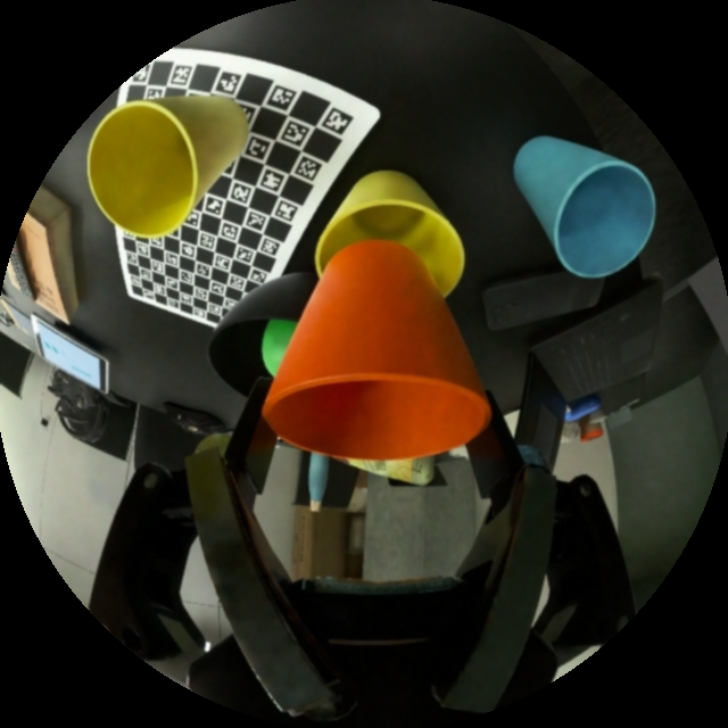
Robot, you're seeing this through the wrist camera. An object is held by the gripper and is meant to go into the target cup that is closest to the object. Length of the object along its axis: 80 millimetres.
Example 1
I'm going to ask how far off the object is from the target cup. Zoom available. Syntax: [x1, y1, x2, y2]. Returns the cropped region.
[220, 80, 630, 490]
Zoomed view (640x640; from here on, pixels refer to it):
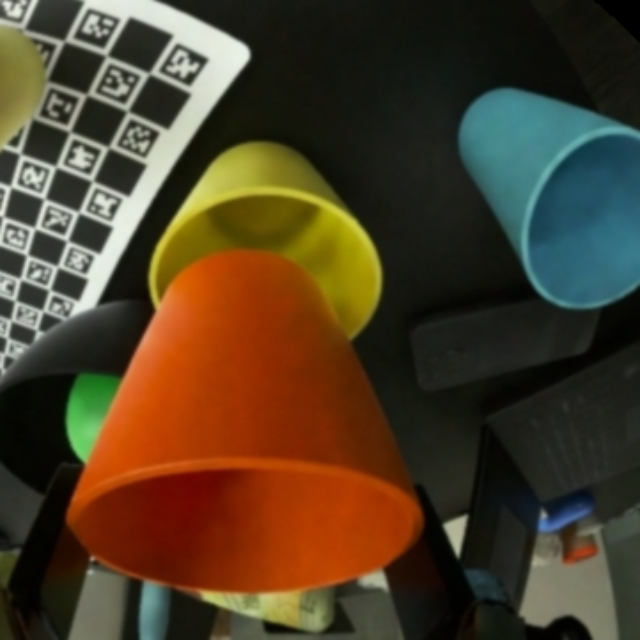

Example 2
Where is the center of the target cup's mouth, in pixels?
(266, 293)

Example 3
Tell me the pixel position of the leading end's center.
(245, 321)

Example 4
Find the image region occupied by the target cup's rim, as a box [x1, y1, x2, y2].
[157, 195, 375, 364]

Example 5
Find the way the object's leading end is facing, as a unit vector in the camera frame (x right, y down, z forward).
[0.03, -0.82, 0.57]

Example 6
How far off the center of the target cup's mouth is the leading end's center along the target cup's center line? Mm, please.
4.3 mm

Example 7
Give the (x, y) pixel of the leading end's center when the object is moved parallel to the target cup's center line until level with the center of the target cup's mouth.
(245, 313)

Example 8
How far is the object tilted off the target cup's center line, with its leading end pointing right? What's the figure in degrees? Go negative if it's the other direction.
-1

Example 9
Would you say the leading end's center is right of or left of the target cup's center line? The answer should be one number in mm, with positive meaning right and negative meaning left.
-7.1

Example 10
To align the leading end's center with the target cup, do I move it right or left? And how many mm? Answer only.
7.1 mm right

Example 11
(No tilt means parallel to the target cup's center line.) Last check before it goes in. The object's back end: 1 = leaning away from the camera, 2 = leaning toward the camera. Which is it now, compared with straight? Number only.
2

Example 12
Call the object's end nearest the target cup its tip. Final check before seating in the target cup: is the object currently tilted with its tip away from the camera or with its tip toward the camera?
It is tilted with its tip 5° away from the camera.

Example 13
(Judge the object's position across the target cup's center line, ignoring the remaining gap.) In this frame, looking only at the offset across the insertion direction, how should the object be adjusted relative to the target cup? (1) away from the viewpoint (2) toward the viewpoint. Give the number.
2

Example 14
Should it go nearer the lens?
Yes
